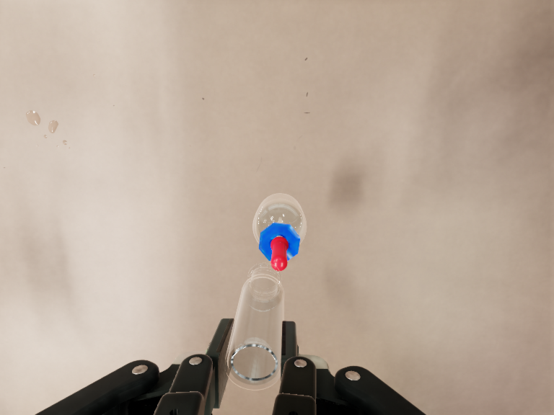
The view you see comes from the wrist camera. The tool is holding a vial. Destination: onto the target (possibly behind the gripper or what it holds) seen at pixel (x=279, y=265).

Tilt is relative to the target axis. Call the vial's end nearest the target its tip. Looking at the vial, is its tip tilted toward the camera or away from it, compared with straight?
toward

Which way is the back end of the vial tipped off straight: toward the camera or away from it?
The back end is tipped away from the camera.

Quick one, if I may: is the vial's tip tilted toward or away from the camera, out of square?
Toward

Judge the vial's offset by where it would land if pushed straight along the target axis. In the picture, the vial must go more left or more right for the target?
More right

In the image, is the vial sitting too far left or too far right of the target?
Left

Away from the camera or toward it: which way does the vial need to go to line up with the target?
toward

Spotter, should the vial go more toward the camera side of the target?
Yes

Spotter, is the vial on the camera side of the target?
No
